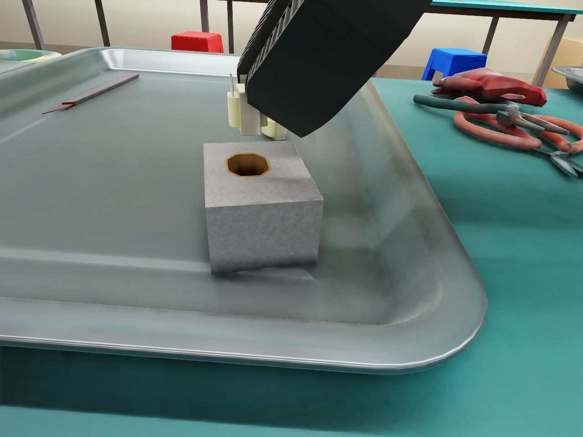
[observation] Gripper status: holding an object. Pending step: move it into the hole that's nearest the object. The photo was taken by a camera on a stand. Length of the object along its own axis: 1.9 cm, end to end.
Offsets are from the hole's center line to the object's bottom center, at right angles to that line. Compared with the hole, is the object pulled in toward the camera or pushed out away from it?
Pulled in
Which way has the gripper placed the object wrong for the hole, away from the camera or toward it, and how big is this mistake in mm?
Toward the camera, 1.5 mm.
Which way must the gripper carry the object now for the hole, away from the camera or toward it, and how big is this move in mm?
Away from the camera, 1.5 mm.
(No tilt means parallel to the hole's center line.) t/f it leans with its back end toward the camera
false
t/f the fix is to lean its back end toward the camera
true
